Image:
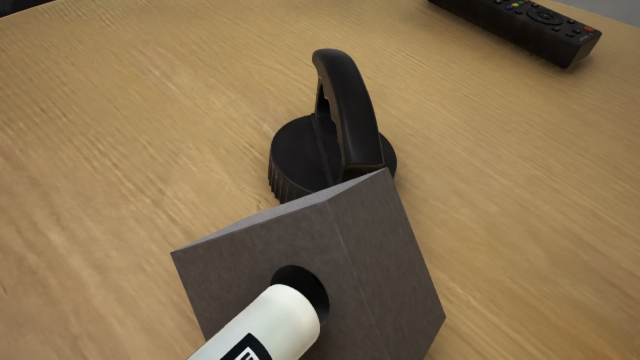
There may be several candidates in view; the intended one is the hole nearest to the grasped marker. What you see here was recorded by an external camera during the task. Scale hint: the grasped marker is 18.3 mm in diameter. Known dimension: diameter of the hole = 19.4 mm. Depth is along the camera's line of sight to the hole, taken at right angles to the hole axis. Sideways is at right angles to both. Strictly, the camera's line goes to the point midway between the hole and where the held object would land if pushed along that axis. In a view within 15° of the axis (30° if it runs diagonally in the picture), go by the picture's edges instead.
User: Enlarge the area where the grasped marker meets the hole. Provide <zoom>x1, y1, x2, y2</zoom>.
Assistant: <zoom>220, 200, 380, 360</zoom>
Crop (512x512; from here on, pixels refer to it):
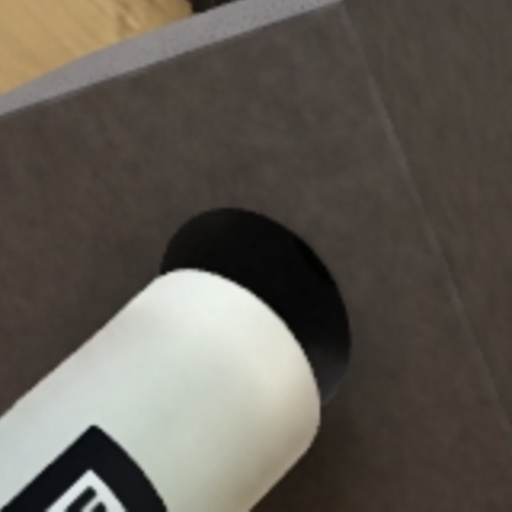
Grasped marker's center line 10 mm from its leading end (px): (152, 440)
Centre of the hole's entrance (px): (251, 314)
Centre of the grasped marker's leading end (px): (228, 365)
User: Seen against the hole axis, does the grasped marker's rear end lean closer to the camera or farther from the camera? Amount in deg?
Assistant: 9 degrees farther
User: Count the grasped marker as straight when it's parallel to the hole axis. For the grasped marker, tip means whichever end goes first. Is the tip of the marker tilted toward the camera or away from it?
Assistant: toward
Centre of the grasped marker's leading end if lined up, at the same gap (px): (207, 351)
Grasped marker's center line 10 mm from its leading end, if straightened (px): (157, 426)
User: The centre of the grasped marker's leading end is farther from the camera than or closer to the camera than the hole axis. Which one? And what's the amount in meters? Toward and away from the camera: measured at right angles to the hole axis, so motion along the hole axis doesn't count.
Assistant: 0.0009 m closer
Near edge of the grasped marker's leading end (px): (285, 319)
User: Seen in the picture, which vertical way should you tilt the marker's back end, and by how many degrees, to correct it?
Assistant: Up, 3°
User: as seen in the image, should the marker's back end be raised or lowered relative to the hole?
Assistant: it should be raised.
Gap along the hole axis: 0.0069 m
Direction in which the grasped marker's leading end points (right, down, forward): [0.54, -0.35, 0.77]
